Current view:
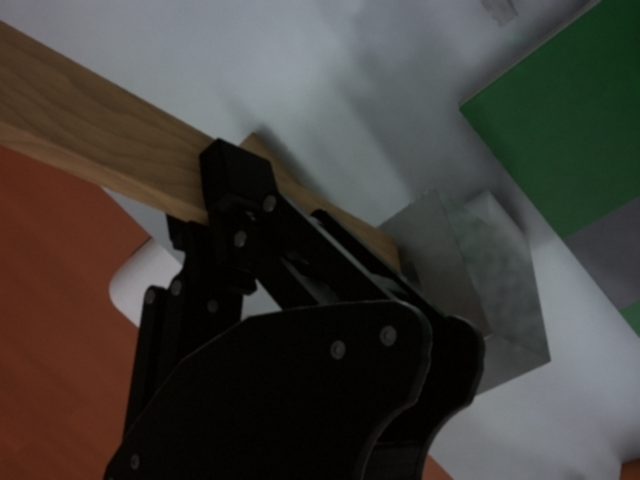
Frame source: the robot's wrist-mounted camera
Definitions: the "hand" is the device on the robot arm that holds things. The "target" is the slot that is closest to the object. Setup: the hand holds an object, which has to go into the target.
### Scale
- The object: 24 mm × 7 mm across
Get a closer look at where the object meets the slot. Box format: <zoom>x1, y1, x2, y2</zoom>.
<zoom>340, 200, 520, 380</zoom>
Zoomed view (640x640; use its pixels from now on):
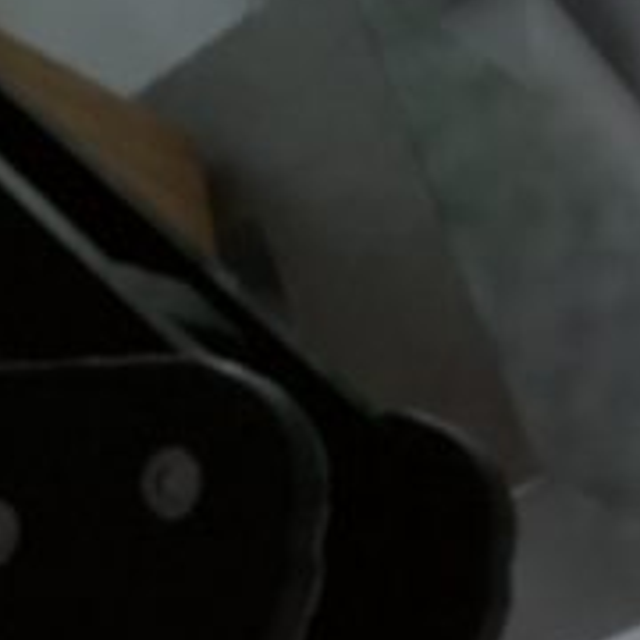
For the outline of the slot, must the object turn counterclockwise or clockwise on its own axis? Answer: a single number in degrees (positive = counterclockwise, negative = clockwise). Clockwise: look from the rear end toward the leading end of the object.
+8
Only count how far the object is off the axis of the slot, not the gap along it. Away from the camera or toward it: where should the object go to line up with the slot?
Toward it
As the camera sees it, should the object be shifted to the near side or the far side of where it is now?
the near side
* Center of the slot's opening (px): (261, 343)
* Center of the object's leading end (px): (187, 255)
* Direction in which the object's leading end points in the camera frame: [0.67, 0.32, 0.67]
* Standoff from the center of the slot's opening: 1.2 mm
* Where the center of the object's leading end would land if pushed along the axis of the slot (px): (195, 259)
